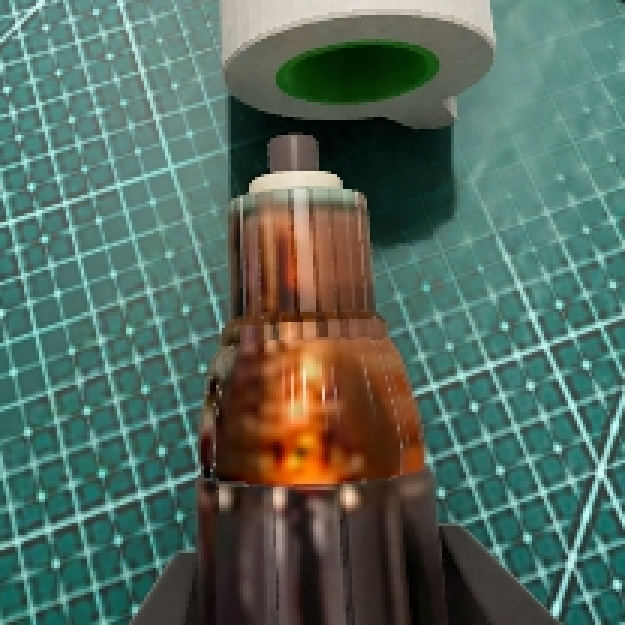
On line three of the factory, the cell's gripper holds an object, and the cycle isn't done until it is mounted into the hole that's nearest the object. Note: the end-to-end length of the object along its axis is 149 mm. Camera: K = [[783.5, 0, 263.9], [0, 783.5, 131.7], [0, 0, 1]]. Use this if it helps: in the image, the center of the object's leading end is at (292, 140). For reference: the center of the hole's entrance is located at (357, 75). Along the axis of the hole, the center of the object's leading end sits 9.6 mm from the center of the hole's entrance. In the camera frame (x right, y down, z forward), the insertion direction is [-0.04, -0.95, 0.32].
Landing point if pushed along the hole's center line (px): (289, 77)

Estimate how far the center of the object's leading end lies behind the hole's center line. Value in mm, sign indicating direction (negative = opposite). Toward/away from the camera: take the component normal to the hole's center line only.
-1
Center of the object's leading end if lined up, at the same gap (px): (362, 138)

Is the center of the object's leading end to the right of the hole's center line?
No

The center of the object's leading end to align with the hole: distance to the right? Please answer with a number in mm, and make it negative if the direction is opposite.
10

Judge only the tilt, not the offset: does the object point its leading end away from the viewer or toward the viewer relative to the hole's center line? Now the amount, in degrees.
1.7 degrees toward

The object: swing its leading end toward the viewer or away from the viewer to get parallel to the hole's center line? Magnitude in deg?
1.7 degrees away
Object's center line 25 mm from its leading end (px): (303, 320)
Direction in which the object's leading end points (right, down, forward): [-0.05, -0.96, 0.29]
